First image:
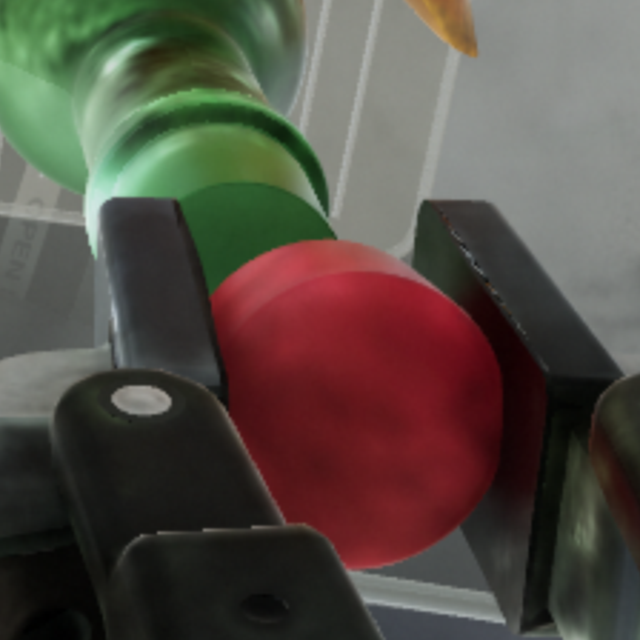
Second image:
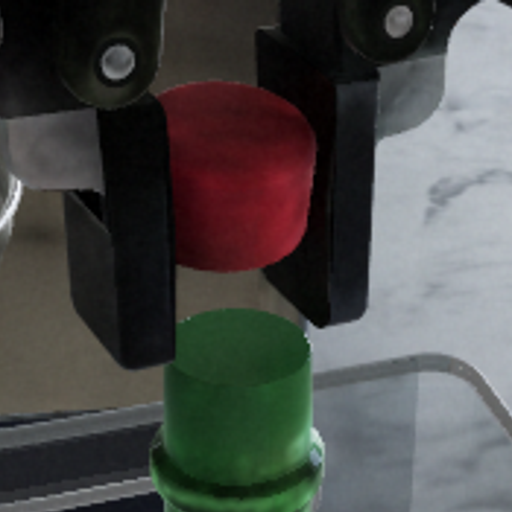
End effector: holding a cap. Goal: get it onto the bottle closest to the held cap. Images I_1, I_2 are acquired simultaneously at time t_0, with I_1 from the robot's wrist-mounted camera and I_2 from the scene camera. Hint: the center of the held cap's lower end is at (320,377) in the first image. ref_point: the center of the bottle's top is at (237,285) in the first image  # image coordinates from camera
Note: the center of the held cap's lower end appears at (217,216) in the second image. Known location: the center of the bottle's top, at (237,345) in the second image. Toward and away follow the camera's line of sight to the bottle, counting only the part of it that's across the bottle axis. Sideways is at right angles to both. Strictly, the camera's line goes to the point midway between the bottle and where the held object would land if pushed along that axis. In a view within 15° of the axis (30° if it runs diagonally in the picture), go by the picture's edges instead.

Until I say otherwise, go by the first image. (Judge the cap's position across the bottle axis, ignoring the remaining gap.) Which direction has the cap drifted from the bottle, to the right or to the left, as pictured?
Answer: It has drifted to the right.

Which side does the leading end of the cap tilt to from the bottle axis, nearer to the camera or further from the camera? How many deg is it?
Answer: 9 deg further

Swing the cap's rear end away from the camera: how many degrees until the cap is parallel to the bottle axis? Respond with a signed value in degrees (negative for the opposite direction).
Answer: 9

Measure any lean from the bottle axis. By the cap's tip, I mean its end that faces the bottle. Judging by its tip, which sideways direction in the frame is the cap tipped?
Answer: Left

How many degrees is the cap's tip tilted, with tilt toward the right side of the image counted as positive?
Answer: -5°
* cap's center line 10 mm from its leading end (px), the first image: (349,412)
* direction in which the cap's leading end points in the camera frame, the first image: [-0.03, -0.10, 0.99]
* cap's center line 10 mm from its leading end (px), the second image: (221,155)
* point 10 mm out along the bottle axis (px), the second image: (237,285)
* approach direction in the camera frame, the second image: [-0.09, 0.79, 0.61]
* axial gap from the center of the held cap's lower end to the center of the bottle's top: 22.2 mm
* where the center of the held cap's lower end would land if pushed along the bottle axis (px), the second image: (218,354)
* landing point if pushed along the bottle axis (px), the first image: (273,275)
